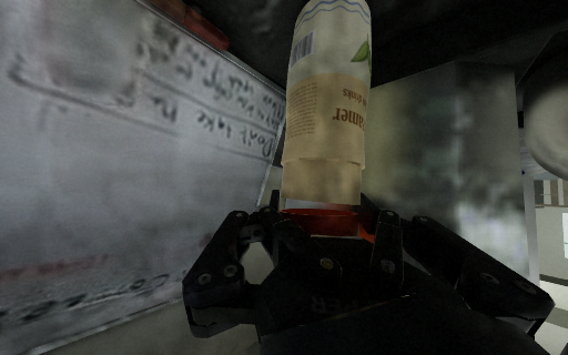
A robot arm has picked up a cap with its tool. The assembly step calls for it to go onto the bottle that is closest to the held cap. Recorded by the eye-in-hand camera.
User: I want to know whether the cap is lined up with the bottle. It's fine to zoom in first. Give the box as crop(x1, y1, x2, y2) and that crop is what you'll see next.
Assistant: crop(240, 130, 400, 290)
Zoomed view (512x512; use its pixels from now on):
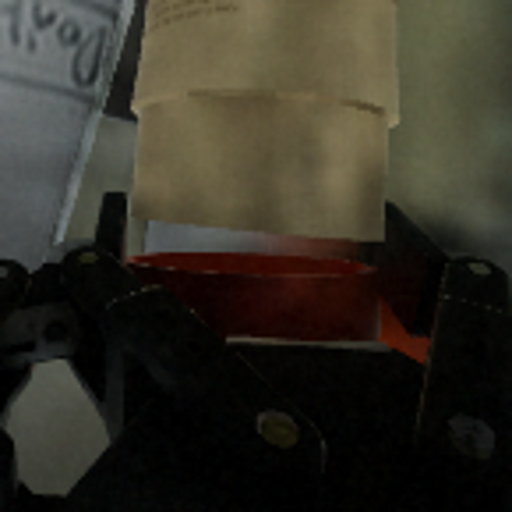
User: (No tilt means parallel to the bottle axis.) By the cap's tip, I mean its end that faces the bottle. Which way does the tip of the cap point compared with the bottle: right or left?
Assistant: Left
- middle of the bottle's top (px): (249, 227)
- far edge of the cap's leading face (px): (245, 252)
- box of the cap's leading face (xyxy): [123, 251, 378, 275]
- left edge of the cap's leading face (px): (124, 255)
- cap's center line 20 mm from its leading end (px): (245, 329)
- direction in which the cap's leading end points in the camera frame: [0.02, -0.99, 0.11]
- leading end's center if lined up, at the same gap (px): (246, 265)
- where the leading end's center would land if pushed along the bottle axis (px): (247, 225)
